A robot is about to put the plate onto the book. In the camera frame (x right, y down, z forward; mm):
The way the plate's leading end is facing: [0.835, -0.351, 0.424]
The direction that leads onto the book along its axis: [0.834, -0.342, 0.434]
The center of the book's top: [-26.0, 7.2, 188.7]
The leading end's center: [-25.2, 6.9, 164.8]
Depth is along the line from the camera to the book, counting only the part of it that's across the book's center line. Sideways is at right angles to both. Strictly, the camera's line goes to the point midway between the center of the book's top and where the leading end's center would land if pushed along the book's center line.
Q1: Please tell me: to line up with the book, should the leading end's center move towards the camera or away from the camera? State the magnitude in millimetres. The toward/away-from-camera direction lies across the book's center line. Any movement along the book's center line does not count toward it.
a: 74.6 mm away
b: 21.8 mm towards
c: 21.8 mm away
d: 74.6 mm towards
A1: c
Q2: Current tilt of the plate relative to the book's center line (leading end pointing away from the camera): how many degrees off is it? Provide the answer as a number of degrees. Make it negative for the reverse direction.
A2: -1
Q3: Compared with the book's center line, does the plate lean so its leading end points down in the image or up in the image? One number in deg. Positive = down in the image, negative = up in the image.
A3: 0
